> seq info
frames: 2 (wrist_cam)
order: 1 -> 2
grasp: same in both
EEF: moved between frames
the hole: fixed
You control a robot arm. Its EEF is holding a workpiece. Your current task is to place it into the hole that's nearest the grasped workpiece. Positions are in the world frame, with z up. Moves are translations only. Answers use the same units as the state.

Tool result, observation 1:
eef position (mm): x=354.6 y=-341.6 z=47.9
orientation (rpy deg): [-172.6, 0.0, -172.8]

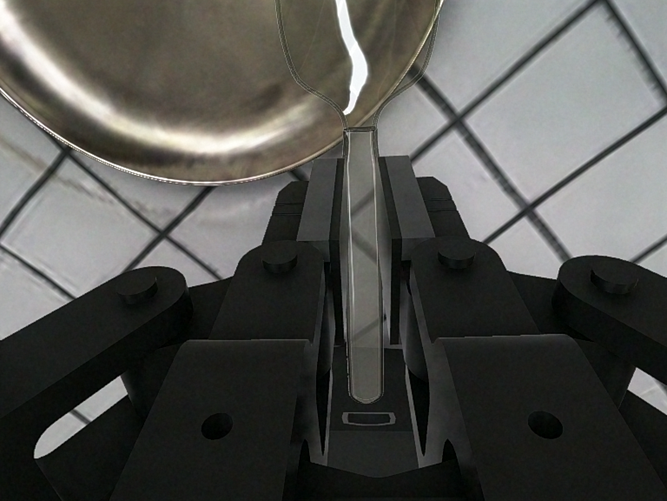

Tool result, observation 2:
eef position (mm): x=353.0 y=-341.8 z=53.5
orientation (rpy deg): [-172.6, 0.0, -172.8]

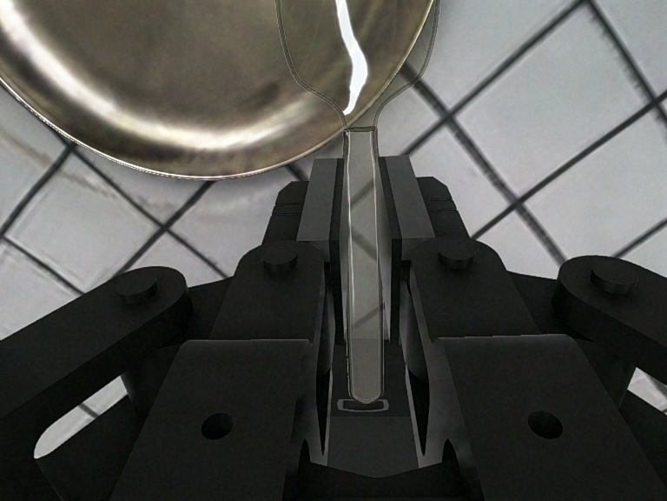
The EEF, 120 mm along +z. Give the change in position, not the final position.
x=0.0 y=0.0 z=120.0

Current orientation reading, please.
[-172.6, 0.0, -172.8]
